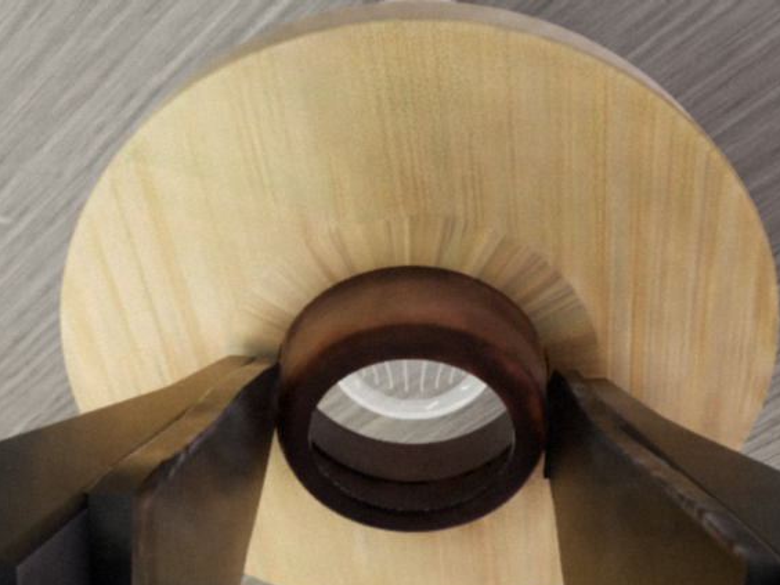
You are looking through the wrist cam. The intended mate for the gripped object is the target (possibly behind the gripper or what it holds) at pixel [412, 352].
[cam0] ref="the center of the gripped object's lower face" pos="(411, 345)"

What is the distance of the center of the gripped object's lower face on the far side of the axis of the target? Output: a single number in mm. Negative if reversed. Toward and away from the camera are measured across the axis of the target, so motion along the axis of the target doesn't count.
-3

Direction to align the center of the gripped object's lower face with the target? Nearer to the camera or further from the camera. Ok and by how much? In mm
3 mm further

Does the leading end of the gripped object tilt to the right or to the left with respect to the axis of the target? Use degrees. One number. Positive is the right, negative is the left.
0
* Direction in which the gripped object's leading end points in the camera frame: [0.04, -0.55, 0.84]
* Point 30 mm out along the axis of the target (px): (411, 459)
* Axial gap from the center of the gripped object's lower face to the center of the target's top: 2 mm
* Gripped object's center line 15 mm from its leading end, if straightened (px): (411, 395)
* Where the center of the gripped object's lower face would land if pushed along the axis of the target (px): (411, 339)
